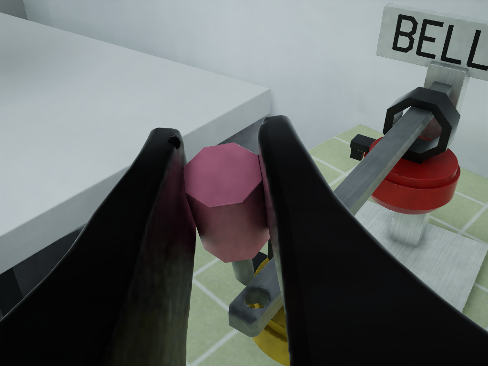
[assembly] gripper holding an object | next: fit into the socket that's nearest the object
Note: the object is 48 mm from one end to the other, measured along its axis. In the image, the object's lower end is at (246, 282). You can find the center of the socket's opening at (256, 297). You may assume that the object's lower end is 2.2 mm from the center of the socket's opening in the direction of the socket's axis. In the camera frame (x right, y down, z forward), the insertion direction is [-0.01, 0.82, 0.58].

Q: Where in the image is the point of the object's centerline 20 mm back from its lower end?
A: (238, 245)
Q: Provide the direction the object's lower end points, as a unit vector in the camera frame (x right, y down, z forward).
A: [0.10, 0.60, 0.80]
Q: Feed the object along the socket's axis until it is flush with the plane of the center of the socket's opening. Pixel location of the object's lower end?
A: (246, 288)
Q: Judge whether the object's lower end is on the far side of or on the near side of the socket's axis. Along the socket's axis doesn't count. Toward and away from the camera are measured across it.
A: far side
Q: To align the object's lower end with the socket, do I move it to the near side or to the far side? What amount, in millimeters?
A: near side, 3 mm
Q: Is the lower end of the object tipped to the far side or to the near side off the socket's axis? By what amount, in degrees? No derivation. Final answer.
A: far side, 18°
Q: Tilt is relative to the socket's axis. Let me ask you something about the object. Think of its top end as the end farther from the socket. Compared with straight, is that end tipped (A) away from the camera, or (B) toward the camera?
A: B
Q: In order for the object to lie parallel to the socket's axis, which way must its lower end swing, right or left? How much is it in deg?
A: left, 6°
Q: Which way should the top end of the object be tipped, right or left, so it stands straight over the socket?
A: It should be tipped right.
